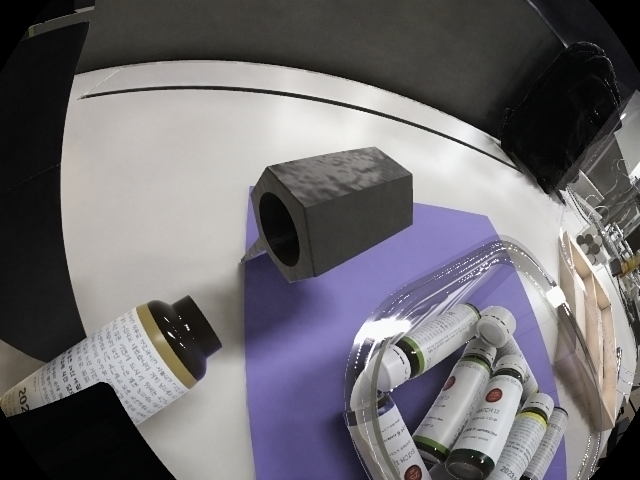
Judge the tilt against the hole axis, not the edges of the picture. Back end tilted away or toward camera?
toward
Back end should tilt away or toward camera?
away
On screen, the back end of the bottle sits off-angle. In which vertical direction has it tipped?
Down
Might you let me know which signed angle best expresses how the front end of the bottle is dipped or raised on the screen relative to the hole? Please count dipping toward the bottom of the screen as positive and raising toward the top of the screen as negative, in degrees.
-7°
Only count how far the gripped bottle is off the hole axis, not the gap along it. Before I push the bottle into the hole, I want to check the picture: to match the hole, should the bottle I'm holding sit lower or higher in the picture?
higher
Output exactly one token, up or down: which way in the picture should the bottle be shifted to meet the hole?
up
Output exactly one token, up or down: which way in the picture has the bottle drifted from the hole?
down
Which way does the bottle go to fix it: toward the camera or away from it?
Away from the camera, 7.7 mm.
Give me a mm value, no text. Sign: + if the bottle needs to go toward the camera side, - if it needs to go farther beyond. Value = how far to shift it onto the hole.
-7.7
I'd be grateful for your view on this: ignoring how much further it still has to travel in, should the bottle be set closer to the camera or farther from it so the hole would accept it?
farther
